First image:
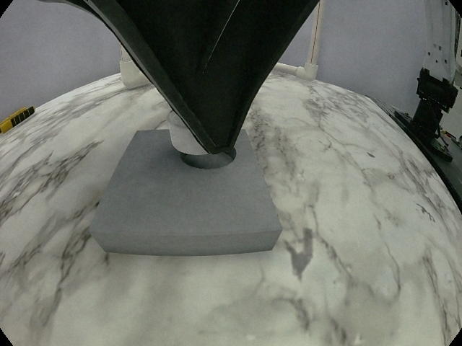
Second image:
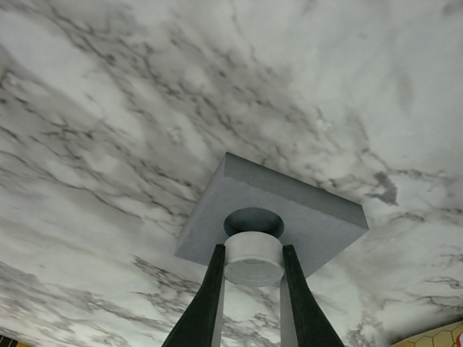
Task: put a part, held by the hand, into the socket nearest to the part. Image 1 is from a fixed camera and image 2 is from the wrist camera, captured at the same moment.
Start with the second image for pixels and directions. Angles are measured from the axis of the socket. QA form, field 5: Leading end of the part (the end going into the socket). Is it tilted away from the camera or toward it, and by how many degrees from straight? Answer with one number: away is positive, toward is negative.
-4°

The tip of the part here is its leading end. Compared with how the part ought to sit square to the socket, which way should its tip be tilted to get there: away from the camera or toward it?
Away from the camera

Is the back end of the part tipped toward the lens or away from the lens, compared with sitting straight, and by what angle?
Away from the lens, 4°

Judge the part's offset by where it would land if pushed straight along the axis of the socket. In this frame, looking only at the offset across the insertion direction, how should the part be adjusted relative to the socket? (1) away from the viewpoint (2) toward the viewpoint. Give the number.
2

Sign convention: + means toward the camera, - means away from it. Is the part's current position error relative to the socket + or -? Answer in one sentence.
The error is -.
